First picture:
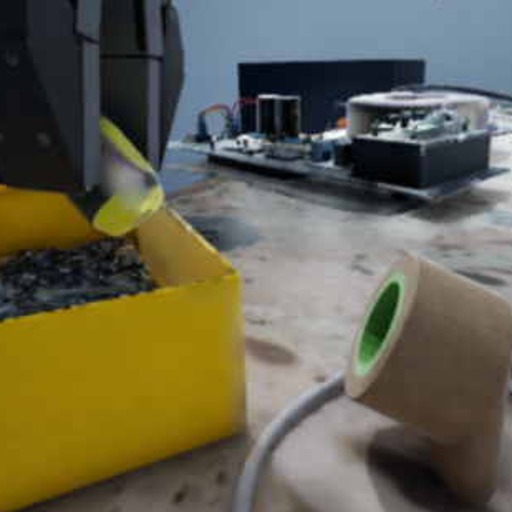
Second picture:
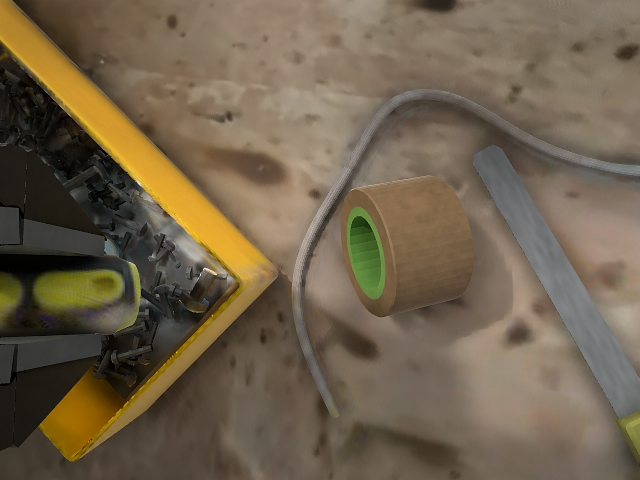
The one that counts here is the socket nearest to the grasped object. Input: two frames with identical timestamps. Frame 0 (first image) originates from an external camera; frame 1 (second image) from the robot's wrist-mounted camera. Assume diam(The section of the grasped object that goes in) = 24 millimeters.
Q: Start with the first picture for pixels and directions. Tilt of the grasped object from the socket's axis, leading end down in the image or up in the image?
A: Down
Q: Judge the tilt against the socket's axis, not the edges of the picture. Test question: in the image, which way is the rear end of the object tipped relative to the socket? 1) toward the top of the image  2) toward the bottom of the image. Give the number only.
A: 1
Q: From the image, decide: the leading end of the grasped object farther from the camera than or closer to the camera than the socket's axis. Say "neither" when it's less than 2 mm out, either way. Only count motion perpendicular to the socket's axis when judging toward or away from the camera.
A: Farther
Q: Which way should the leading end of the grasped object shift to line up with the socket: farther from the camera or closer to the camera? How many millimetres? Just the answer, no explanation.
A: Closer, 3.3 mm
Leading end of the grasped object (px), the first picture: (141, 218)
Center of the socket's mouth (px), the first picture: (378, 322)
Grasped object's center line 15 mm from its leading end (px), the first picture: (108, 180)
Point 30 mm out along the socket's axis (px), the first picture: (284, 278)
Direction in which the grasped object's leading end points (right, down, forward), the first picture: [0.67, 0.73, -0.08]
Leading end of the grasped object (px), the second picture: (135, 294)
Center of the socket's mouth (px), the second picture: (364, 253)
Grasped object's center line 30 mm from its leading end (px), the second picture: (25, 295)
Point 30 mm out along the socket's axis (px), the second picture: (280, 270)
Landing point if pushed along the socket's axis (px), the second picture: (360, 247)
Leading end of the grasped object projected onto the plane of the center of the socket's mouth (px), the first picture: (373, 327)
